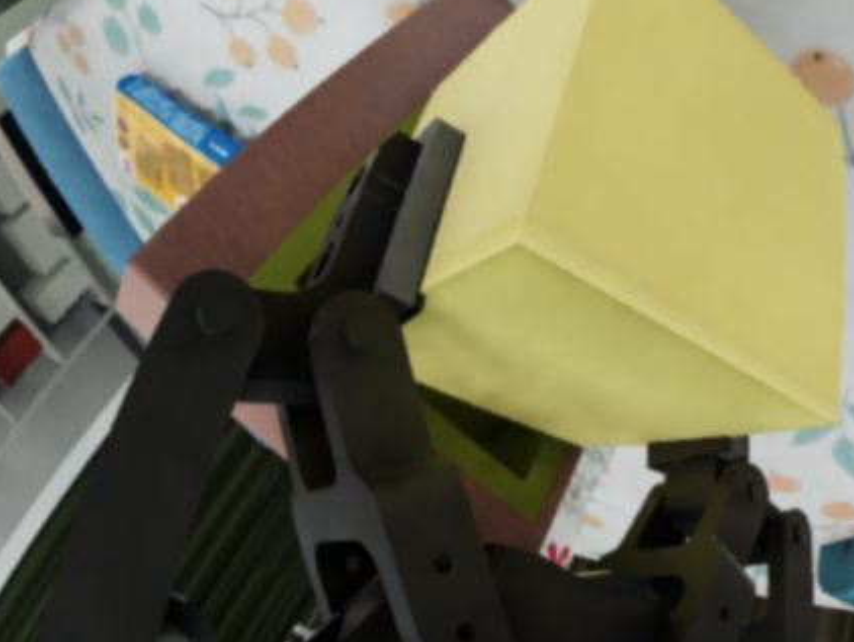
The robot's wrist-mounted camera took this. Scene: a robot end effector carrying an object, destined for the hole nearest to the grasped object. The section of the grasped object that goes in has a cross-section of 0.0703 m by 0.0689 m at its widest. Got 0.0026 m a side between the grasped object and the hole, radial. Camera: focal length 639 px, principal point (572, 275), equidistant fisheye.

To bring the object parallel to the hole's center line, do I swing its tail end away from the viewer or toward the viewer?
Away
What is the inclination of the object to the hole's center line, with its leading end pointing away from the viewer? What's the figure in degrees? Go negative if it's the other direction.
+6.0
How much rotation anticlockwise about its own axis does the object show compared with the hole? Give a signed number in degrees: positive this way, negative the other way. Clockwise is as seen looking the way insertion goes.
+17.2
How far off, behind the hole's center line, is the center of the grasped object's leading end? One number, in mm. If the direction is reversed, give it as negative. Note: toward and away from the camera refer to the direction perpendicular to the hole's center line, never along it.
-4
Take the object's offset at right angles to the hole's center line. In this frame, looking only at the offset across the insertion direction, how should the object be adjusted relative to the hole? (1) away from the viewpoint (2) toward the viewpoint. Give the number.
1
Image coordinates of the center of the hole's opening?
(483, 283)
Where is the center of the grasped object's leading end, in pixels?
(504, 268)
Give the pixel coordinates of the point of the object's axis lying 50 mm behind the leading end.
(649, 202)
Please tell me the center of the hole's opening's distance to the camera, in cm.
16.9 cm
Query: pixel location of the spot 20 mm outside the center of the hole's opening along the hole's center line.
(531, 260)
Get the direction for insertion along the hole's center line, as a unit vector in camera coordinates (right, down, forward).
[-0.68, 0.28, 0.68]
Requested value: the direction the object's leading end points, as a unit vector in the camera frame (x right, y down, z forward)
[-0.62, 0.24, 0.75]
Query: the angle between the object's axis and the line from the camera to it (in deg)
36.2°
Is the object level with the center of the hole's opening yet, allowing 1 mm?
No
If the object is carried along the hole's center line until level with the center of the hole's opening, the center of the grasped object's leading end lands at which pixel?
(471, 284)
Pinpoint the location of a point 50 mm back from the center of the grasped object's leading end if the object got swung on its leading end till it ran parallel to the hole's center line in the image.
(663, 192)
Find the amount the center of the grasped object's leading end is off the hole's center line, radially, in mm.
4 mm
